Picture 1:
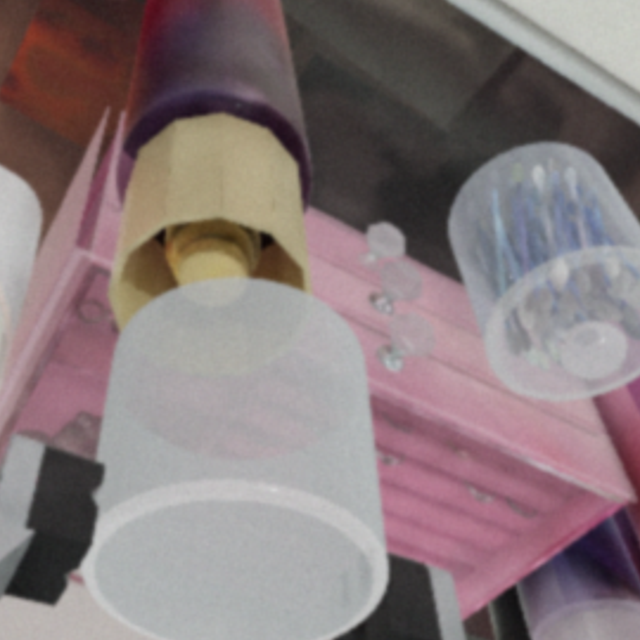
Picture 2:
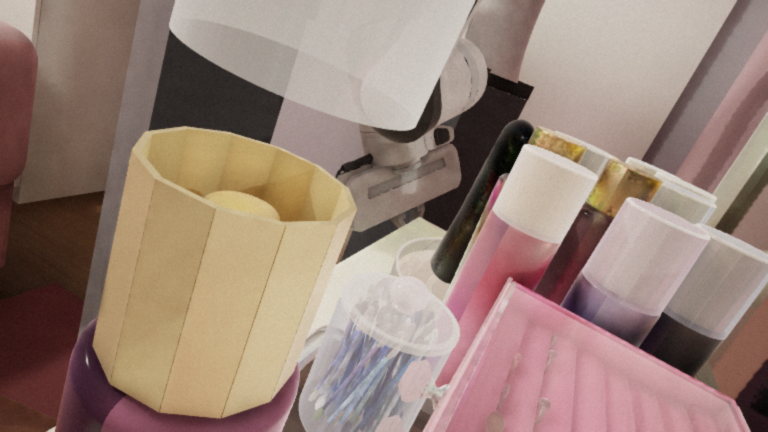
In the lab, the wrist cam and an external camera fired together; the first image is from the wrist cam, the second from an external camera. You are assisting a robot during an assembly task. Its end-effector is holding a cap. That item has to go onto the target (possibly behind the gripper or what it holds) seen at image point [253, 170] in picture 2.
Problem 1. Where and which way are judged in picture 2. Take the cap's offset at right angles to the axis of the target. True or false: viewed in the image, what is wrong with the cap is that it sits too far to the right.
True

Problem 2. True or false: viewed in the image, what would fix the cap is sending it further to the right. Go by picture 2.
False

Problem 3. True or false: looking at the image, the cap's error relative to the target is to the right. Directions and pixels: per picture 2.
True

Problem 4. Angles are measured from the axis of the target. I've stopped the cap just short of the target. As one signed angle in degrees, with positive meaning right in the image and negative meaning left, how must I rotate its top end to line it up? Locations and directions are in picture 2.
-3°

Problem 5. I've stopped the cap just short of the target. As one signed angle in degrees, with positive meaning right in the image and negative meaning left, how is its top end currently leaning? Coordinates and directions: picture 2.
3°

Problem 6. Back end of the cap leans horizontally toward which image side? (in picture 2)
Right

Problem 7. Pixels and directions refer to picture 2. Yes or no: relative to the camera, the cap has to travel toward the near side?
Yes

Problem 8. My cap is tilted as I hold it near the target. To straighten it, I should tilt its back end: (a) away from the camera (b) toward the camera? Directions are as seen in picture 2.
a

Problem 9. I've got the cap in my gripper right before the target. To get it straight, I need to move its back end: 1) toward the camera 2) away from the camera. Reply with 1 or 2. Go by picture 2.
2
